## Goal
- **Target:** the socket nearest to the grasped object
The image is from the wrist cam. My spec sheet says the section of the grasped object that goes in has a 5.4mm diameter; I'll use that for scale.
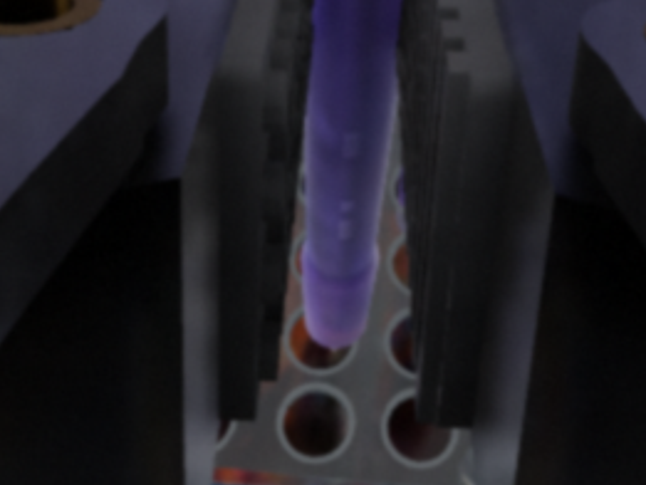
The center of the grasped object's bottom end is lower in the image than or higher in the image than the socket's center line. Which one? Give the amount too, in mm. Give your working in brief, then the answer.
Bottom at (334, 346), socket at (321, 336)
Gap along the axis ≈ 3.1 mm
Pushed straight in, it lands at (333, 350)
Its miss has a component of 13.7 px down in the image
Scale that way ≈ 5.53 px/mm
Offset = 13.7 / 5.53 = 2.5 mm
=> 2.5 mm lower
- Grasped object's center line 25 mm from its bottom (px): (337, 299)
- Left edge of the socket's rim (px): (289, 336)
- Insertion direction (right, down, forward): [-0.06, 0.48, 0.87]
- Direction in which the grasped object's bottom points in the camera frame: [-0.06, 0.52, 0.85]
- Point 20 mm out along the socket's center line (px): (321, 304)
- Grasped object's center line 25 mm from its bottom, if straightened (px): (336, 305)
